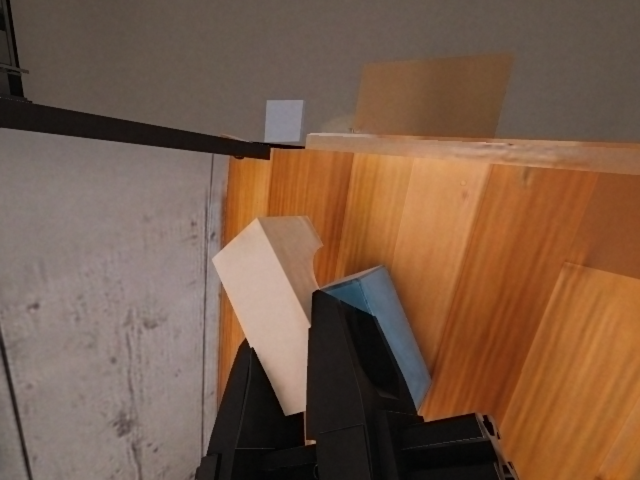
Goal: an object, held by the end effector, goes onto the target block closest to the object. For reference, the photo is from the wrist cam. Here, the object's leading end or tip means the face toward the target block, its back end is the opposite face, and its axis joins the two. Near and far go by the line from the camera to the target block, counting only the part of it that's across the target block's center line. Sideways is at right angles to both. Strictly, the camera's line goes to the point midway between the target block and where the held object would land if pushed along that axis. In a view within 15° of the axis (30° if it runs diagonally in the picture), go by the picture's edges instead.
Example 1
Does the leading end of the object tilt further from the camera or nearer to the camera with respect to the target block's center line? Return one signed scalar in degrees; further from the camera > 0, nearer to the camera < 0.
5.2
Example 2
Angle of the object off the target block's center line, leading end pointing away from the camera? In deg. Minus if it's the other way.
5.2
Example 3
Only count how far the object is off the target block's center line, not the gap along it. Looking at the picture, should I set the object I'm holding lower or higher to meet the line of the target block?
lower
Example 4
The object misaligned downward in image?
No
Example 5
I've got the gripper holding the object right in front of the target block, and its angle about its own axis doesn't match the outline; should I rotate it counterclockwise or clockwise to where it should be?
Rotate it 9.8° clockwise.
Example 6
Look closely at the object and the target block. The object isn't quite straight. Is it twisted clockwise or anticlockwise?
anticlockwise
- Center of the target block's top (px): (356, 351)
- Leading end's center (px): (317, 295)
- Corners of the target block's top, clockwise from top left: (308, 293), (357, 277), (414, 422), (355, 418)
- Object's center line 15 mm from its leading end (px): (295, 305)
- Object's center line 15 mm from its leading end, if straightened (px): (293, 307)
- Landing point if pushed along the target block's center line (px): (331, 287)
